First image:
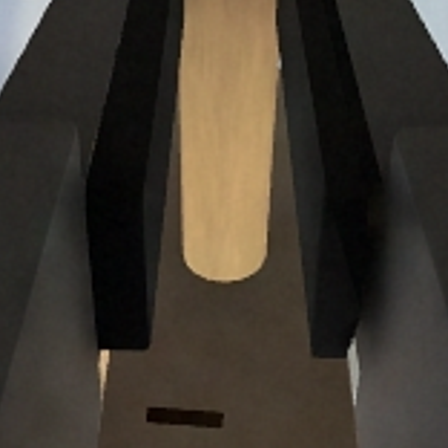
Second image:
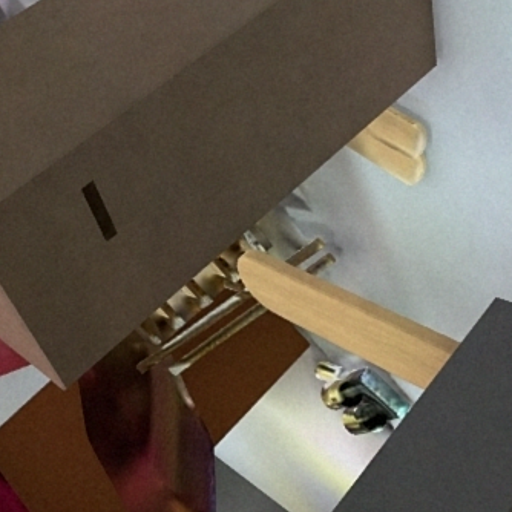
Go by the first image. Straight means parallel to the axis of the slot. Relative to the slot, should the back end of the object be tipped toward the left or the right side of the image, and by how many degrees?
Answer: Toward the right side, 5 degrees

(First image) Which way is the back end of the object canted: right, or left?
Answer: It's canted left.

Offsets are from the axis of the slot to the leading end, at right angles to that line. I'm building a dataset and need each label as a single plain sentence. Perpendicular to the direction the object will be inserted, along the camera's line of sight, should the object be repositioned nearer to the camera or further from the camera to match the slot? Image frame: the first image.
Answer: It should be repositioned nearer to the camera.

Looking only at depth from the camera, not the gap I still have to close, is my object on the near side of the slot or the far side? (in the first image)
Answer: It's on the far side.

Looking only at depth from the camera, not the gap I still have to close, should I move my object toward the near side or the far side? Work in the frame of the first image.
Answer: Toward the near side.

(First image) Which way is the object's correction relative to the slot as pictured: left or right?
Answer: Left
